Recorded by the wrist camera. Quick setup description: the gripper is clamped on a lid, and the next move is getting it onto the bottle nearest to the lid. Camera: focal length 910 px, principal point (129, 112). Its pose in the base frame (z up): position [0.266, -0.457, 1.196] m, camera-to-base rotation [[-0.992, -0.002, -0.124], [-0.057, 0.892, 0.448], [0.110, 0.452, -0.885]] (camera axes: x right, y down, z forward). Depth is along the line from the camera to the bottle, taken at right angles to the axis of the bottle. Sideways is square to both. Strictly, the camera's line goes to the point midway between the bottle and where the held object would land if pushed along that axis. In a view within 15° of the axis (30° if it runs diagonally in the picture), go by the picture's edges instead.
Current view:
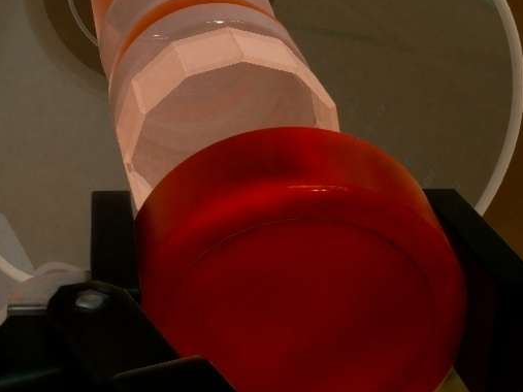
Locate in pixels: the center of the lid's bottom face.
(280, 262)
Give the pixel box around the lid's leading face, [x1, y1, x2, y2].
[126, 126, 437, 380]
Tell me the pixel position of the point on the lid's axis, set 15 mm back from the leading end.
(294, 316)
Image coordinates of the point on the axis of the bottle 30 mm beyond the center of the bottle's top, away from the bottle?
(268, 237)
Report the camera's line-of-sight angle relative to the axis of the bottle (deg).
33 deg
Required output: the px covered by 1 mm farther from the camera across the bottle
3.9
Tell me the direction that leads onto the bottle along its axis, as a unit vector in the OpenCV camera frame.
[-0.11, -0.45, 0.89]
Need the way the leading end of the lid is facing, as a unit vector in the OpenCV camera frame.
[0.00, -0.44, 0.90]
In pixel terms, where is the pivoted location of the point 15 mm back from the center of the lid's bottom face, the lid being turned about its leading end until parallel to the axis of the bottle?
(303, 317)
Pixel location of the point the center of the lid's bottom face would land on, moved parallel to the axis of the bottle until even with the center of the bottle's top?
(231, 149)
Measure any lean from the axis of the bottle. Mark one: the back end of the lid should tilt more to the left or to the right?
right
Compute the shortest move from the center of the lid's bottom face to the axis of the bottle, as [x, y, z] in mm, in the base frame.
[-0.9, 2.2, 0.0]
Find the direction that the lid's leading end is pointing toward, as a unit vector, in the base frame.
[-0.11, 0.01, -0.99]
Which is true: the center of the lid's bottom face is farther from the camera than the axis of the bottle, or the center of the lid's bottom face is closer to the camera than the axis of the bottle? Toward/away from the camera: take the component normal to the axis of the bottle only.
Closer
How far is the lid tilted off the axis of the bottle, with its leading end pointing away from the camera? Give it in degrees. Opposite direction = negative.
3
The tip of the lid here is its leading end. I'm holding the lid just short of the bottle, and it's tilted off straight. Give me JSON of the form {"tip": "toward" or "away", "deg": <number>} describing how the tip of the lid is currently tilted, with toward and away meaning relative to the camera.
{"tip": "away", "deg": 3}
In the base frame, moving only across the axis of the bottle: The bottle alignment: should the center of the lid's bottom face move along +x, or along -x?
-x
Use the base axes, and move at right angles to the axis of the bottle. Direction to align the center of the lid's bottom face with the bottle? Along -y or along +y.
+y
